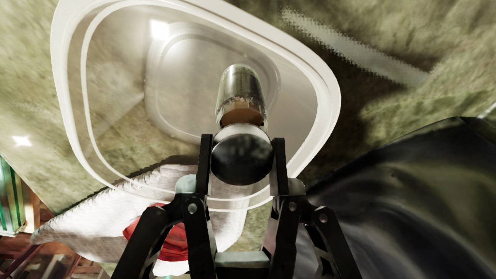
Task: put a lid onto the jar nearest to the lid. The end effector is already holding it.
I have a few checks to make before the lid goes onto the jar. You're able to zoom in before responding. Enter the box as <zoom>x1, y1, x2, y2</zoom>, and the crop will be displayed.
<zoom>180, 80, 310, 210</zoom>
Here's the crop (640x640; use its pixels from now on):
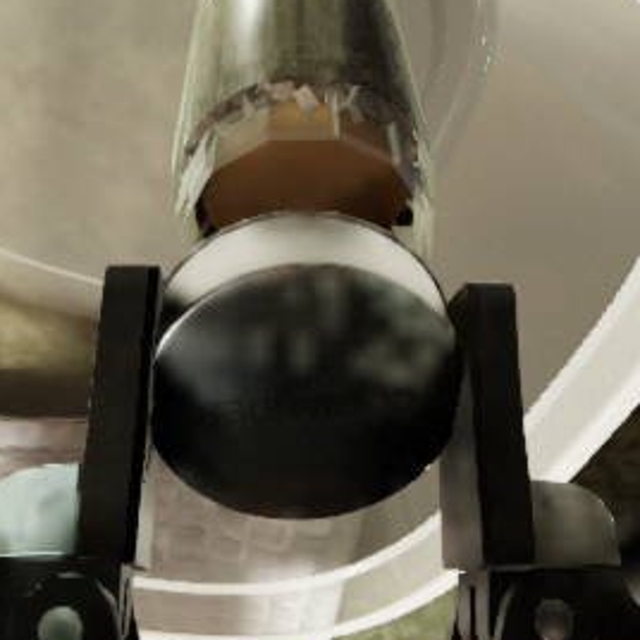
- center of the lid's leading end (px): [300, 344]
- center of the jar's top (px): [306, 242]
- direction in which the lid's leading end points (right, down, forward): [-0.08, -0.51, 0.86]
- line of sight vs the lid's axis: 34 degrees
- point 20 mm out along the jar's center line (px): [310, 335]
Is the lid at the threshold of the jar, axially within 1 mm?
no
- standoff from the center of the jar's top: 8 mm
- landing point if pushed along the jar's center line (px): [299, 310]
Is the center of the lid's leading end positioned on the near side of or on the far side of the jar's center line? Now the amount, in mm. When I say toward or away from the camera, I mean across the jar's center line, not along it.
far side, 13 mm
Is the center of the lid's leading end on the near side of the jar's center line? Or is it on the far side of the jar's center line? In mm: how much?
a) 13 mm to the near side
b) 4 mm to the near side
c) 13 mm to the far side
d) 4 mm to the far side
c
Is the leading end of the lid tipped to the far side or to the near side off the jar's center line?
far side
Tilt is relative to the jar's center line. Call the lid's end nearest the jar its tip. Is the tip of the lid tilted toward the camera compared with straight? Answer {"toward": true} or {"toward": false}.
{"toward": false}
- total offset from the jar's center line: 13 mm
